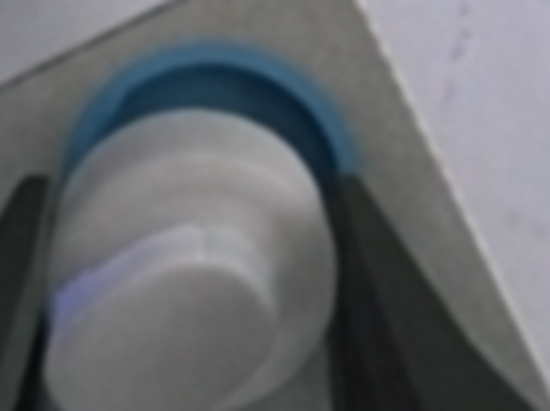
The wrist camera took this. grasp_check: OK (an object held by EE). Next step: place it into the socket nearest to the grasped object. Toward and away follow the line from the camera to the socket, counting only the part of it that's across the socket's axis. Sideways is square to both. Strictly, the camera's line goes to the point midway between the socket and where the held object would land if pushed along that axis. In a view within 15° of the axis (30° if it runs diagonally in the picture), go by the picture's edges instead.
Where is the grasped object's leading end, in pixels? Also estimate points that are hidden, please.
x=190, y=235
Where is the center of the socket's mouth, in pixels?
x=210, y=191
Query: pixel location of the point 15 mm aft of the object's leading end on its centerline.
x=193, y=296
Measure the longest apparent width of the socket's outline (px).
261
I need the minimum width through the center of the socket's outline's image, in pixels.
252
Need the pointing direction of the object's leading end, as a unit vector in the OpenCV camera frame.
[-0.10, -0.24, 0.97]
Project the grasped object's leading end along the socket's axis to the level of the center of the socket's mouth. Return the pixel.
x=202, y=204
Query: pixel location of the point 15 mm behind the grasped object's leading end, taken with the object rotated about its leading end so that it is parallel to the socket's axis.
x=173, y=278
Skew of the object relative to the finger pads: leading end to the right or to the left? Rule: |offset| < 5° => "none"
none
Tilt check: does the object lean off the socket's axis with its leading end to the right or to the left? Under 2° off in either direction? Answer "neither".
left
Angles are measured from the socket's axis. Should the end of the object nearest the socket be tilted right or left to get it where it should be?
right
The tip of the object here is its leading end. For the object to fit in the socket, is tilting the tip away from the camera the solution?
Yes
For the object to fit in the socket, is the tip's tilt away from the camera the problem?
No
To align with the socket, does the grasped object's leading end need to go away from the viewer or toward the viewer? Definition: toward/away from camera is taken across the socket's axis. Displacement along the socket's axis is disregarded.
toward
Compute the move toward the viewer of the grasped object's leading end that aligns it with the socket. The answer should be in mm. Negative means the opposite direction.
2
